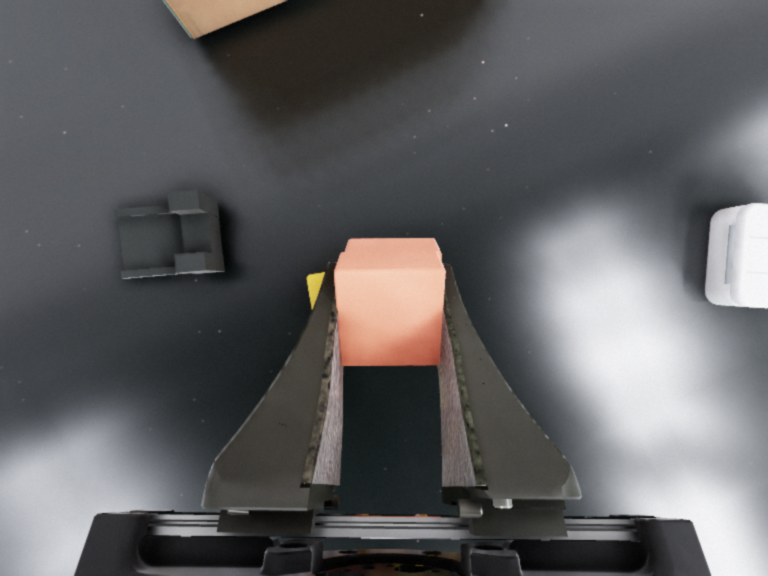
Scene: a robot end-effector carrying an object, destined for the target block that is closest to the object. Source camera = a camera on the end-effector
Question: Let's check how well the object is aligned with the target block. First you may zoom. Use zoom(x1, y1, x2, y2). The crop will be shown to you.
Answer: zoom(280, 130, 520, 370)
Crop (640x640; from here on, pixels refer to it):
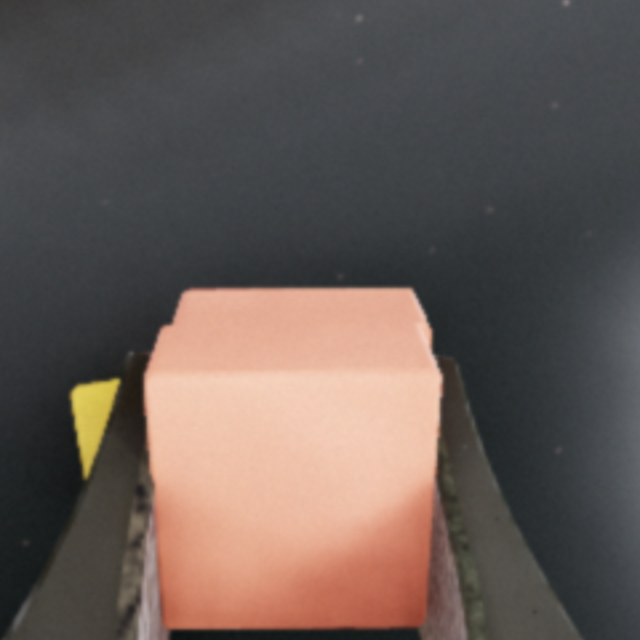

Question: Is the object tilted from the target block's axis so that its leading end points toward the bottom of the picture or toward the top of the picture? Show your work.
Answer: Leading end at (298, 400)
30 mm back along its center line: (303, 498)
If it were straight, that would be at (322, 401)
The difference has a component of 98.2 px toward the bottom of the picture
At about 8.4 px/mm, that's 98.2 / 8.4 = 11.7 mm
Its back end leans asin(11.7 / 30) = 23° that way, so its leading end points toward the top of the picture
=> up

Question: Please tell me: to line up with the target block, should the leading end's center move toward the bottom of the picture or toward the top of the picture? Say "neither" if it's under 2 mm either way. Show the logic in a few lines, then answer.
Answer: Leading end at (298, 400), target block at (199, 475)
Gap along the axis ≈ 9.1 mm
Pushed straight on, it lands at (292, 400)
Its miss has a component of 75.2 px toward the top of the picture
Scale that way ≈ 6.3 px/mm
Offset = 75.2 / 6.3 = 11.9 mm
=> down

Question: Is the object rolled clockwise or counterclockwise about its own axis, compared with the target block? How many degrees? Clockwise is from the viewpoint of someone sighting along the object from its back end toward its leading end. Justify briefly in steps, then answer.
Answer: Across its leading end, its midline runs from (187, 401) to (408, 399)
Matched to the target block, that would run from (189, 415) to (408, 385)
So it's rolled about 8° clockwise
=> 8 degrees clockwise

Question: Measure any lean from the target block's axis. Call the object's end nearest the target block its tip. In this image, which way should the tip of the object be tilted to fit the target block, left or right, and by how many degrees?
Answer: Left, 4 degrees

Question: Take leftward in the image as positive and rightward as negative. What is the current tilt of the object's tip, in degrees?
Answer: -4°
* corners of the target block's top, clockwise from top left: (67, 386), (292, 349), (327, 563), (104, 603)
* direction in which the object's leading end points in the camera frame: [0.00, -0.41, 0.91]
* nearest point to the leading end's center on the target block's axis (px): (198, 481)
